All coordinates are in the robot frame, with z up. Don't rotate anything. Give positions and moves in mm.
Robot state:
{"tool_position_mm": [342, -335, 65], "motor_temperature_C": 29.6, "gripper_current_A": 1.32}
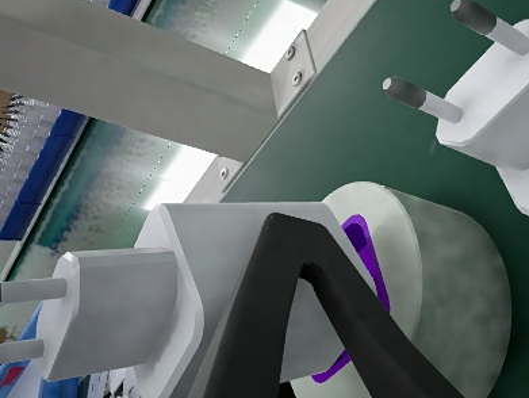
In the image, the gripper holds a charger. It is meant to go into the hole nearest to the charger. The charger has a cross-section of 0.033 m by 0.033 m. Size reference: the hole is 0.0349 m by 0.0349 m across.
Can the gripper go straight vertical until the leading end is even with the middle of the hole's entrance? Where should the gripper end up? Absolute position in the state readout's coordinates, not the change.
[342, -335, 47]
